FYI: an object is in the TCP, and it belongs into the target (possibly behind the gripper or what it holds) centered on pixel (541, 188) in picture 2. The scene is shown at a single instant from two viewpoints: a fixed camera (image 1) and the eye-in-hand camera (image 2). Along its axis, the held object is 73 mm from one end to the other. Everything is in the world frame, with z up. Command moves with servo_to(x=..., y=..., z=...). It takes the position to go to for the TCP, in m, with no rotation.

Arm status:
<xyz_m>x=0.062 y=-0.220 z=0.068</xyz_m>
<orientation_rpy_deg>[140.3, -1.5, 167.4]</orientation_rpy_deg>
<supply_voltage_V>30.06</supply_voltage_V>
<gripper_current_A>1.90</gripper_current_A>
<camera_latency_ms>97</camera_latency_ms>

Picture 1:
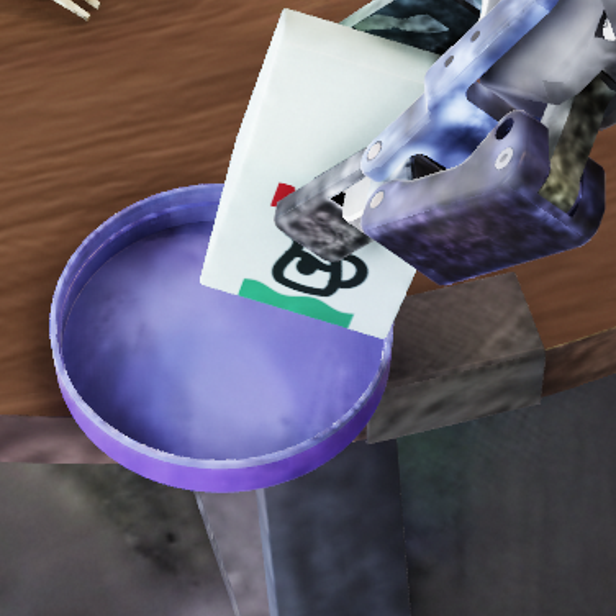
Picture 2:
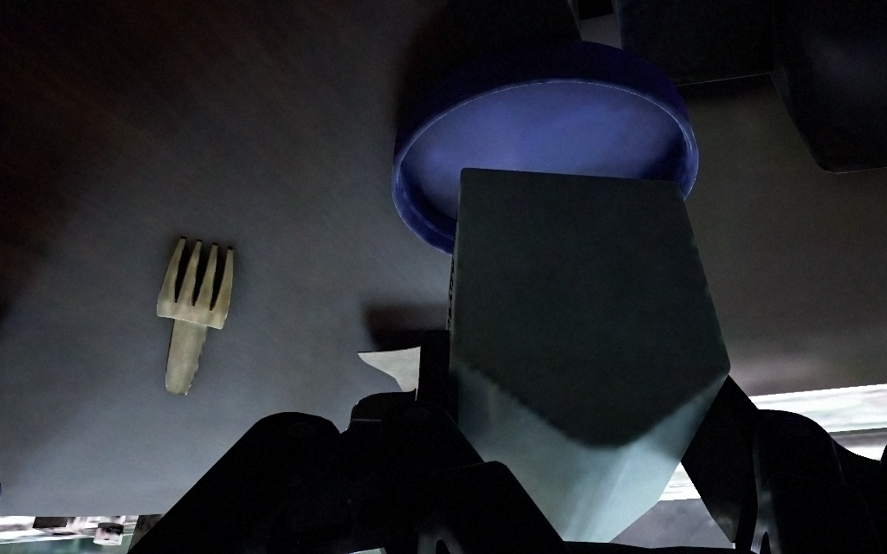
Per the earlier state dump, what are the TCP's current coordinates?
x=0.062 y=-0.220 z=0.068
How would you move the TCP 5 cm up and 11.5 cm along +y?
servo_to(x=0.062, y=-0.105, z=0.118)
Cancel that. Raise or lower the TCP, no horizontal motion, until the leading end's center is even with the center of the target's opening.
servo_to(x=0.062, y=-0.220, z=0.029)
